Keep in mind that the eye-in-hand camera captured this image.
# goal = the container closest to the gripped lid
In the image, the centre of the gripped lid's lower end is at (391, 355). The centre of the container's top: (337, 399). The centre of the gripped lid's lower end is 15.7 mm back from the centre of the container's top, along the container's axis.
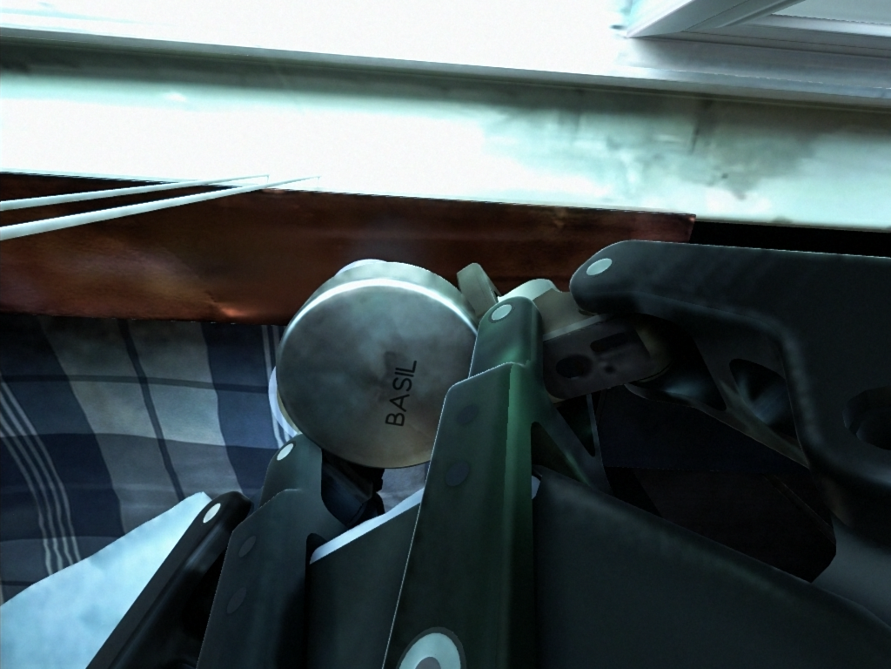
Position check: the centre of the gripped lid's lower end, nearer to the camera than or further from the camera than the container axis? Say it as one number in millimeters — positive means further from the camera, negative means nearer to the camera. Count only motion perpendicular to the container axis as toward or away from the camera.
-25.9
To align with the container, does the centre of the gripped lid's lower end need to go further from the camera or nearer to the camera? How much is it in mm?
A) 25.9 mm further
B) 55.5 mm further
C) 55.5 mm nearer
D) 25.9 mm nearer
A
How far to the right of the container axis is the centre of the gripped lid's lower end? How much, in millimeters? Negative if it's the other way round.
9.7
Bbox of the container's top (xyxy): [269, 337, 405, 454]
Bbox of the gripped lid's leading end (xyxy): [294, 261, 486, 433]
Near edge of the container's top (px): (354, 340)
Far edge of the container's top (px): (323, 452)
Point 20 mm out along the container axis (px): (321, 444)
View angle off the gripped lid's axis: 27°
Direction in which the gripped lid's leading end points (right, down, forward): [-0.03, -0.40, 0.92]
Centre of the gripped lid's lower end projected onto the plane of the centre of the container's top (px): (396, 329)
